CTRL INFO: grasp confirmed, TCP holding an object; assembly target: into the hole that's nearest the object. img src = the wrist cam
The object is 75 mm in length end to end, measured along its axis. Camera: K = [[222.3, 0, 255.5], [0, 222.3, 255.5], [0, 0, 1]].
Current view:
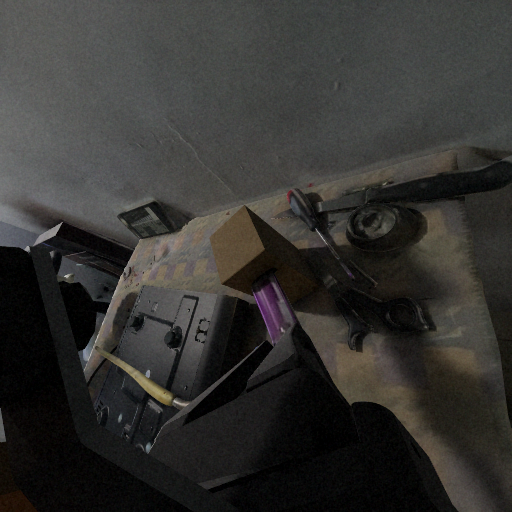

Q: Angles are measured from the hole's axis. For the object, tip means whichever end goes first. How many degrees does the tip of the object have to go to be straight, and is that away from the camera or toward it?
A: 5°, away from the camera

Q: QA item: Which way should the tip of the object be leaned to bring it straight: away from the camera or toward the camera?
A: The tip should be leaned 5° away from the camera.

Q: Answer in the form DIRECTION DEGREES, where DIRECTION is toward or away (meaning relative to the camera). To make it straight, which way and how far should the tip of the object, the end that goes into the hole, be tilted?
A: away 5

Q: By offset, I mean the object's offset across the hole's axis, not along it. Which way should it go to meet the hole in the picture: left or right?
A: Right
